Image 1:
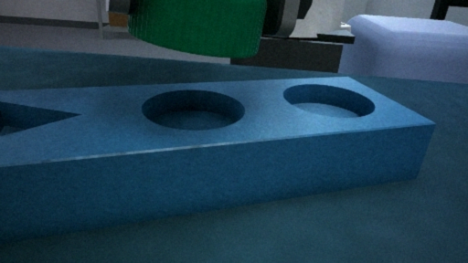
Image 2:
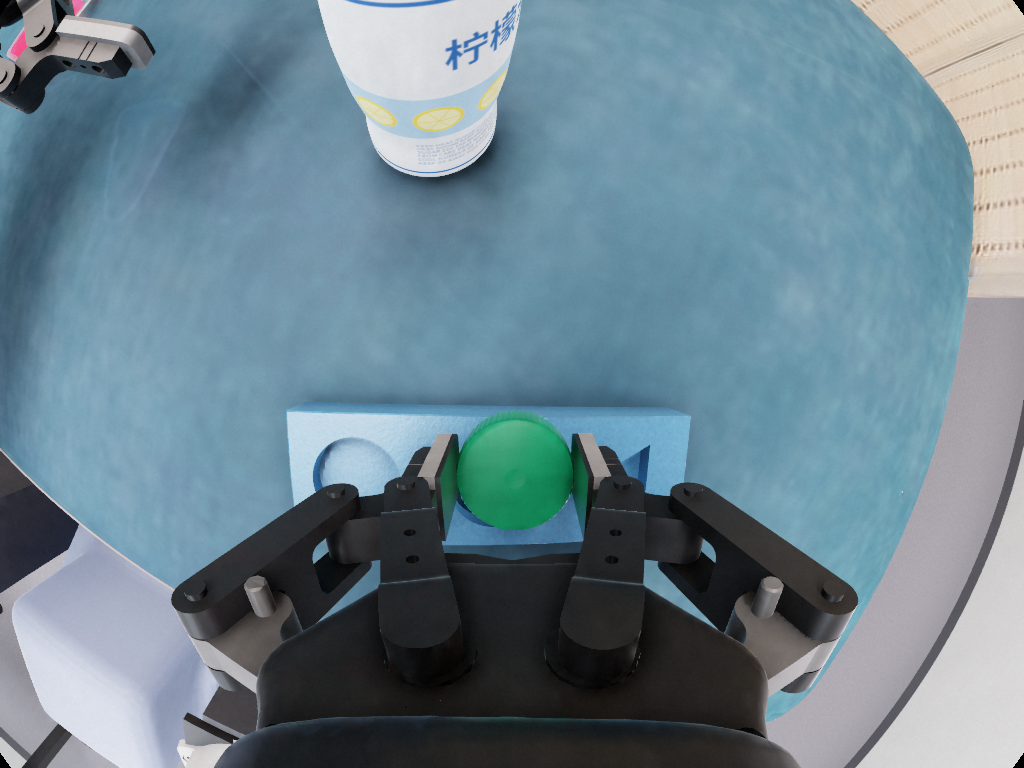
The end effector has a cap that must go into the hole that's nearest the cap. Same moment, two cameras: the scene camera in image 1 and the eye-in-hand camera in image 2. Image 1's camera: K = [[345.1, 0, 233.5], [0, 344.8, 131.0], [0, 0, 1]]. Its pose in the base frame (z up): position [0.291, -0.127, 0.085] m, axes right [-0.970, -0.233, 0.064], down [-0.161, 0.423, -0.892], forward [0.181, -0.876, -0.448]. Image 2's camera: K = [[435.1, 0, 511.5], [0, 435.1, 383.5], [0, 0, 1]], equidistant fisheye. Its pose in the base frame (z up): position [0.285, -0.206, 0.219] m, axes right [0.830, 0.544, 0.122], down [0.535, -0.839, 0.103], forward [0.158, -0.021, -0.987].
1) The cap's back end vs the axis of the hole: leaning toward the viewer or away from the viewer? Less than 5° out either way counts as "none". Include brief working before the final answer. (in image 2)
If it were straight, the cap would be seen about 18° from end-on
It's seen about 16° from end-on
Its back end leans 18 - 16 = 2° toward the viewer, so its leading end points away from the viewer
Final answer: none
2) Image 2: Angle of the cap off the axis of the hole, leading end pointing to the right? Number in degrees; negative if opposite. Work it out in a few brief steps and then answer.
Leading end at (515, 464)
10 mm back along its center line: (515, 472)
If it were straight, that would be at (518, 472)
The difference has a component of 3.4 px to the left
At about 2.8 px/mm, that's 3.4 / 2.8 = 1.2 mm
Its back end leans asin(1.2 / 10) = 7° that way, so its leading end points to the right
Final answer: 7
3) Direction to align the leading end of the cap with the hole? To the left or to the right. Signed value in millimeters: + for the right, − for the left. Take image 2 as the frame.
-10.7
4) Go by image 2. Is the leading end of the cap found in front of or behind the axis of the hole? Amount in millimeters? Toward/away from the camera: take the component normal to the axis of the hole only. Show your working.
Image 2: leading end at (515, 464), hole at (495, 485)
Image 1: leading end at (194, 39), hole at (194, 107)
Let g be the gap along the axis, d the offset away from image 2's camera, and s the offset to the right in image 2
s ≈ 10.7 mm
In image 2 it looks -5.7 mm out along the axis: 0.34 g + 0.94 d - 0.07 s = -5.7
In image 1 it looks 22.1 mm out along the axis: 0.92 g + 0.33 d - 0.2 s = 22.1
Solving: g = 32.4 mm, d = -17.0 mm
Final answer: 17.0 mm in front
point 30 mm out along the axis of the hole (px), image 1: (195, 34)
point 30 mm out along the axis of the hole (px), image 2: (501, 509)
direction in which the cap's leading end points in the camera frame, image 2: [0.01, -0.09, 1.00]
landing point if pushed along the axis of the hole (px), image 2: (505, 444)
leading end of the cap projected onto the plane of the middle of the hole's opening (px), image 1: (193, 128)
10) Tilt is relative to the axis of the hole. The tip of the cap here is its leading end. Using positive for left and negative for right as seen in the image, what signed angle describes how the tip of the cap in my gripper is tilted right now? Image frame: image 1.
7°
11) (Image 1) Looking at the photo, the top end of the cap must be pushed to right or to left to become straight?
left
